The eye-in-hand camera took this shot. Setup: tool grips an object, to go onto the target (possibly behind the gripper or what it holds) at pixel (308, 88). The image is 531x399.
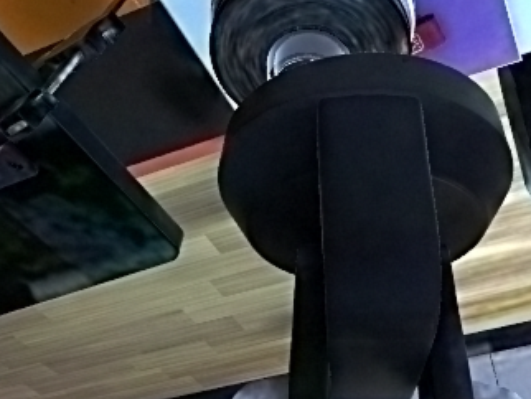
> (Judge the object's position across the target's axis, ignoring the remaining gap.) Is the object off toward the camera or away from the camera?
toward the camera
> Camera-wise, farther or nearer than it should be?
Nearer
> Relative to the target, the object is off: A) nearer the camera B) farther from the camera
A
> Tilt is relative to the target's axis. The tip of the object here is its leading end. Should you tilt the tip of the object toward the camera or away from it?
away
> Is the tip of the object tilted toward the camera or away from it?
toward
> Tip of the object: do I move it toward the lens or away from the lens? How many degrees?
Away from the lens, 10°
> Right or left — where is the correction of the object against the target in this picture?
Left
